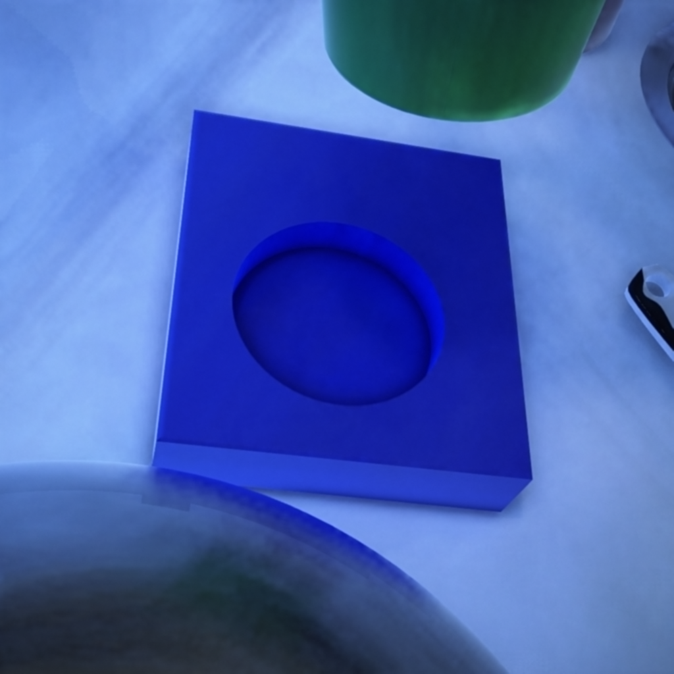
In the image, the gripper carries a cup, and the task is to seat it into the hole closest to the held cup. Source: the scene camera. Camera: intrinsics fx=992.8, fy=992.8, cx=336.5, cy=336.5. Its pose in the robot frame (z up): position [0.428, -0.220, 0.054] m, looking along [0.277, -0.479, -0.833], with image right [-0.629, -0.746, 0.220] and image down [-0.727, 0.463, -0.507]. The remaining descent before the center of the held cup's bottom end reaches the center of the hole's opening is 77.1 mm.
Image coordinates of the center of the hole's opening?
(340, 308)

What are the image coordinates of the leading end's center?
(446, 56)

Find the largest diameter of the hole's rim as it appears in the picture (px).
217

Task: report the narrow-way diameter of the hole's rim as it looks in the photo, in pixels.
176

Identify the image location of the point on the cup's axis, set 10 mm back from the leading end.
(454, 16)

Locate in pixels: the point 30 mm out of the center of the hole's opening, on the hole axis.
(366, 246)

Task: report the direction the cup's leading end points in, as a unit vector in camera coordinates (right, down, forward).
[-0.08, 0.69, 0.72]

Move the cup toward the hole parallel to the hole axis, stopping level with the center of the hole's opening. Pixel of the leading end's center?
(365, 250)

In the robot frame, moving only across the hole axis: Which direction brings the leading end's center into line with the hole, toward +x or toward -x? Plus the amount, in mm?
11.7 mm -x

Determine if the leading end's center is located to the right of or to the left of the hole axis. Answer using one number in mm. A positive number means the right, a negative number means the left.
0.1

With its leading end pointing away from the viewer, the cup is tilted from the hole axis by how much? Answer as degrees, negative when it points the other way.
-9

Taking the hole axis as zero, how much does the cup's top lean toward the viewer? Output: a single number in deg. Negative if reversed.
-9

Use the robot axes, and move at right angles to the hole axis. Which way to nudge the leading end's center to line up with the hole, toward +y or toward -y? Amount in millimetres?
19.7 mm +y

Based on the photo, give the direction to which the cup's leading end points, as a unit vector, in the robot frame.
[-0.25, 0.03, -0.97]

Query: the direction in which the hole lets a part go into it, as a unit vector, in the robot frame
[0.00, 0.00, -1.00]

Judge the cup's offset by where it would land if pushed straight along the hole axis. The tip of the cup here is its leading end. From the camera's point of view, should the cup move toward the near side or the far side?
Toward the near side.
